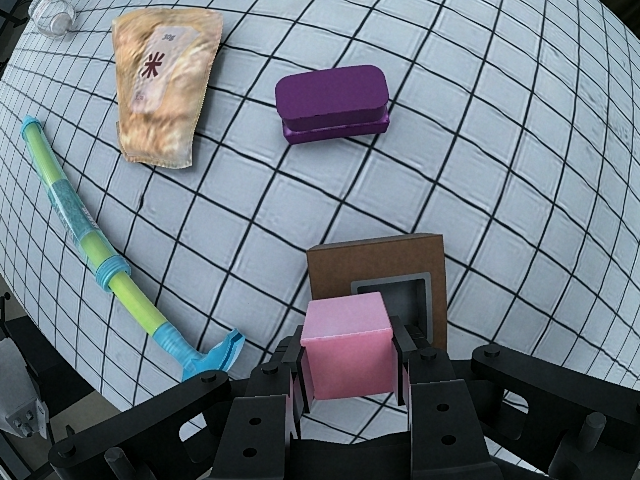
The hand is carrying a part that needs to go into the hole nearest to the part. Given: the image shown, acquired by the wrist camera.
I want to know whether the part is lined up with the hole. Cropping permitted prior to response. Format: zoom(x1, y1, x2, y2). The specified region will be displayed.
zoom(220, 190, 510, 480)
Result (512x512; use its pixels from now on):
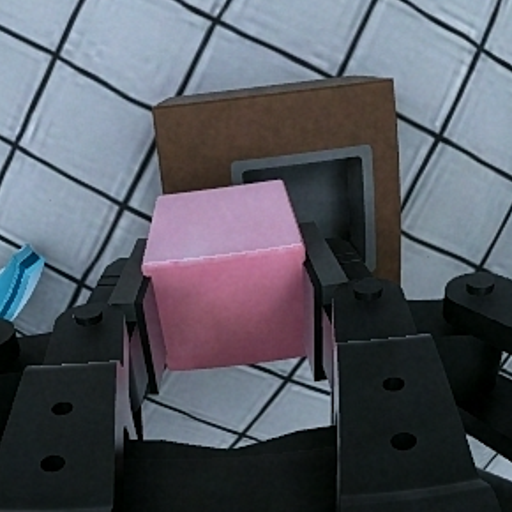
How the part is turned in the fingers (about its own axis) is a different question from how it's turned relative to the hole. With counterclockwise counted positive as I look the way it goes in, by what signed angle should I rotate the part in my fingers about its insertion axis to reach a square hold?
-2°
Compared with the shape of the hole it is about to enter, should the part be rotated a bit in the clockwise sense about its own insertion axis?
Yes
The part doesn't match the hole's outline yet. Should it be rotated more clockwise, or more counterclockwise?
It should be rotated more clockwise.
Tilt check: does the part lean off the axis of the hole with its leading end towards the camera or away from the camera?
Towards
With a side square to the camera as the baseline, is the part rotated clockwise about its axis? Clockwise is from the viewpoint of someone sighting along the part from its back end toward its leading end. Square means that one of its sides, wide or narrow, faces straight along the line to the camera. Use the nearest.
No
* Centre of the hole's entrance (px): (307, 220)
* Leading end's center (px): (227, 239)
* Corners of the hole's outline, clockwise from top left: (241, 170), (361, 155), (366, 264), (252, 279)
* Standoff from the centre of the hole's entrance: 6.1 mm
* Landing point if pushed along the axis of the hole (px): (227, 231)
